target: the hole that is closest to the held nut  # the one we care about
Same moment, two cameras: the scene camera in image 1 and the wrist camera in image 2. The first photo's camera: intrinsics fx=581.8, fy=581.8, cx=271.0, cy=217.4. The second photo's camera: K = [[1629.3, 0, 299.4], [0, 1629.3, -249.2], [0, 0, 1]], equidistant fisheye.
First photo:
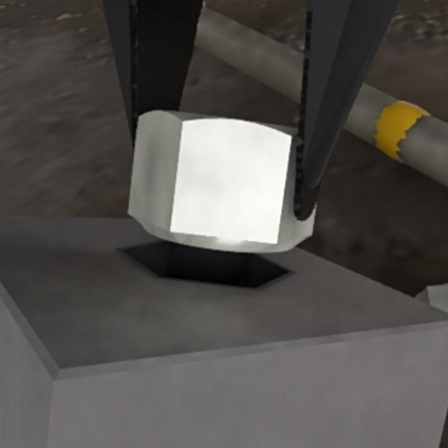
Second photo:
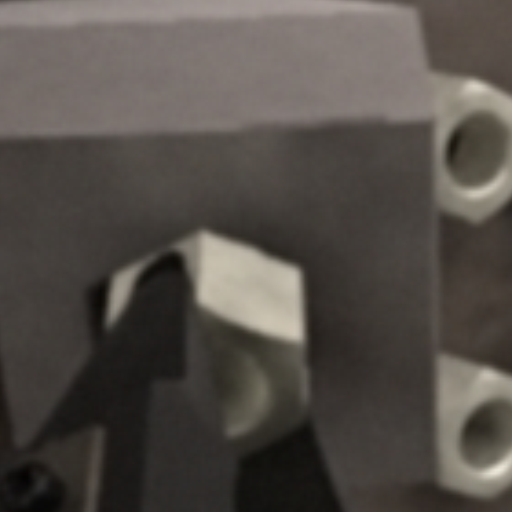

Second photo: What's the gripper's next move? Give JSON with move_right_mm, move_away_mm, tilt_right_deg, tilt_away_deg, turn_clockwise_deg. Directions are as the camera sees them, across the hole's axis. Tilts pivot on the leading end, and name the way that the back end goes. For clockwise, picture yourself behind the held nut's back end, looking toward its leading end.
{"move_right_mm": -2.5, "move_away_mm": 8.0, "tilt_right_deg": 0, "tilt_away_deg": -3, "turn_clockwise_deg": 0}
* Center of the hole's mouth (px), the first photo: (207, 261)
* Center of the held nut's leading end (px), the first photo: (220, 236)
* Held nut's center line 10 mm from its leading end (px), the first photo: (230, 154)
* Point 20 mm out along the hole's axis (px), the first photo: (229, 116)
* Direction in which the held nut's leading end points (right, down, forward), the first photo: [-0.13, 0.98, 0.12]
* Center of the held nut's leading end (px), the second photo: (211, 305)
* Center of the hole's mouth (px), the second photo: (186, 330)
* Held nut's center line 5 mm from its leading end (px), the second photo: (209, 335)
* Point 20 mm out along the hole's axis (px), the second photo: (178, 447)
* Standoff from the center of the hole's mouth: 5.5 mm
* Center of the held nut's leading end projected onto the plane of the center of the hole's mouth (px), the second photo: (212, 275)
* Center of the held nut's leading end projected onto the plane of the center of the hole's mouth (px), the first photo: (213, 279)
